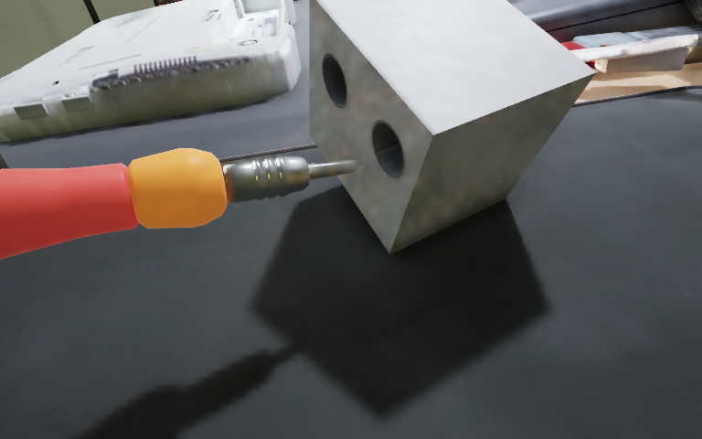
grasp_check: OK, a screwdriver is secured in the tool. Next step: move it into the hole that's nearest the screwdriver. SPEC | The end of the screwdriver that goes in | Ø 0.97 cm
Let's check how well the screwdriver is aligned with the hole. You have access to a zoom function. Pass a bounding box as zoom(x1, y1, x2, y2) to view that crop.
zoom(220, 50, 450, 280)
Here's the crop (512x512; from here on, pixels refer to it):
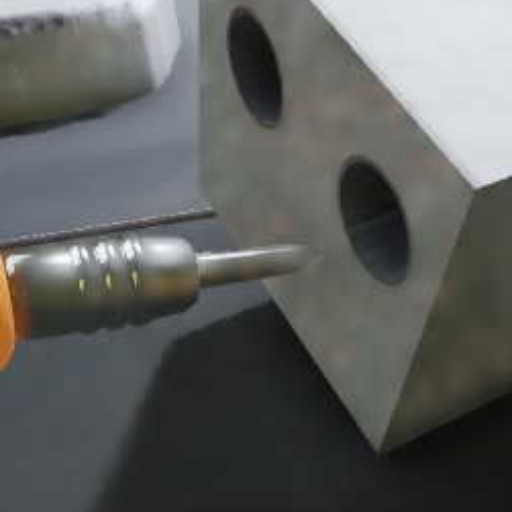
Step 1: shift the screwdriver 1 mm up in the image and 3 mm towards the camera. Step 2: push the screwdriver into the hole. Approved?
No. Tilt the screwdriver's back end 12° down in the image and 3° away from the camera, pivoting on its leading end. Then make that move, and slide it straight in.
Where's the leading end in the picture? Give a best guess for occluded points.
[322, 254]
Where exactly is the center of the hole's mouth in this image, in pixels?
[372, 221]
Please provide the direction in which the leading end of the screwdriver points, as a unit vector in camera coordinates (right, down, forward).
[0.90, -0.17, 0.39]
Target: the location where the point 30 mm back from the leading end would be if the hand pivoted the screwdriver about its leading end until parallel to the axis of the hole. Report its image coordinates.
[70, 351]
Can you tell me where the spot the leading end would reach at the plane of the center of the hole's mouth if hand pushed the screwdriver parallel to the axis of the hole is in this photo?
[365, 237]
